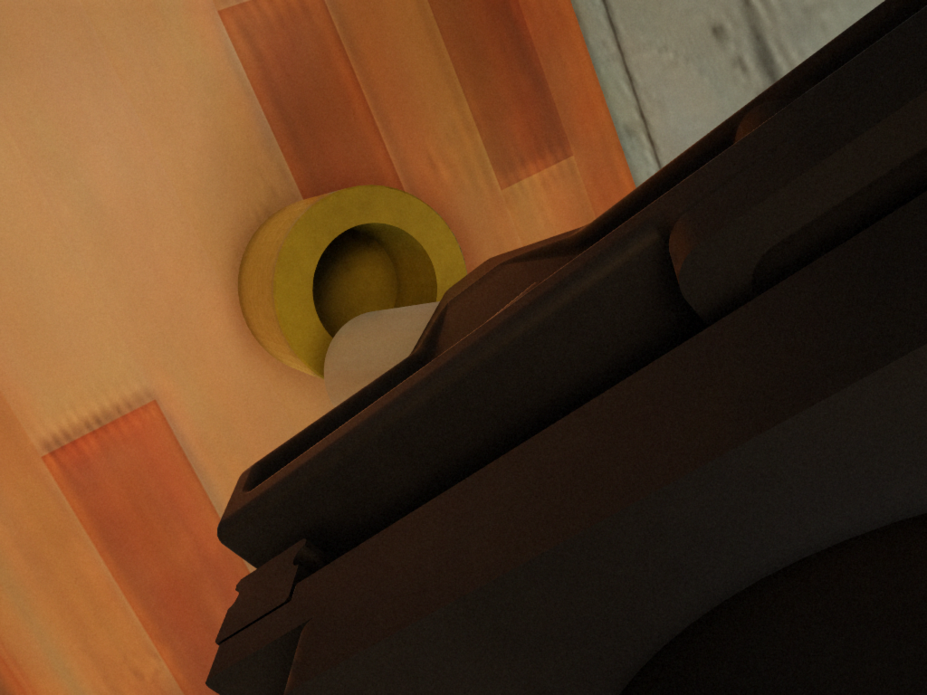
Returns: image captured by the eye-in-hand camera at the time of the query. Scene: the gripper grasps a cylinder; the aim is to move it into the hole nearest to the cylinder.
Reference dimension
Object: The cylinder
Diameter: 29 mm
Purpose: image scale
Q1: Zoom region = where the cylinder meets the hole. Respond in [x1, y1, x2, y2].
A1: [90, 100, 570, 580]
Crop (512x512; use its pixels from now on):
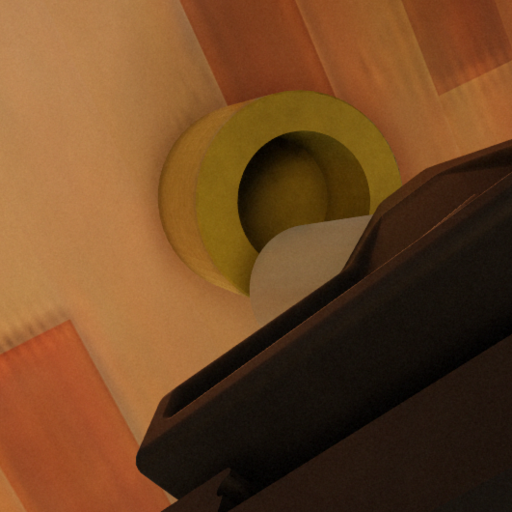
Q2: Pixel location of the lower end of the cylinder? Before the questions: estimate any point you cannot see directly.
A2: (309, 289)
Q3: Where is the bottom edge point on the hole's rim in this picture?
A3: (293, 271)
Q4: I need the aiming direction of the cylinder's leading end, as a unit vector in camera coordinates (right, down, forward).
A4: [-0.50, 0.02, 0.86]
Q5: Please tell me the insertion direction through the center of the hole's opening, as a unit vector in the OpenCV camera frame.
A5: [-0.45, -0.08, 0.89]
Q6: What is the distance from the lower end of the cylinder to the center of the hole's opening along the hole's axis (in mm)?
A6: 4.3 mm
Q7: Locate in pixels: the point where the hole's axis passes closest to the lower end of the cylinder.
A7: (313, 202)
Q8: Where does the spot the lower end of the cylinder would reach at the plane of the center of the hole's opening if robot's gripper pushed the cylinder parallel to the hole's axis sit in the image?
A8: (303, 287)
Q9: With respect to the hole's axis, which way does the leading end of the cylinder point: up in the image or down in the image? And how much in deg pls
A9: Down, 7°
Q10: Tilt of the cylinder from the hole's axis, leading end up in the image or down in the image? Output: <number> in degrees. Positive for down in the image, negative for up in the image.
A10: 7
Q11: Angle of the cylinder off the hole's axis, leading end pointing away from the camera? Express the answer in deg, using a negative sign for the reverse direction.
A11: -3
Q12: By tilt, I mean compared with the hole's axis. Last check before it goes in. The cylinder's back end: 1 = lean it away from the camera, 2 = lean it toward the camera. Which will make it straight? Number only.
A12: 2
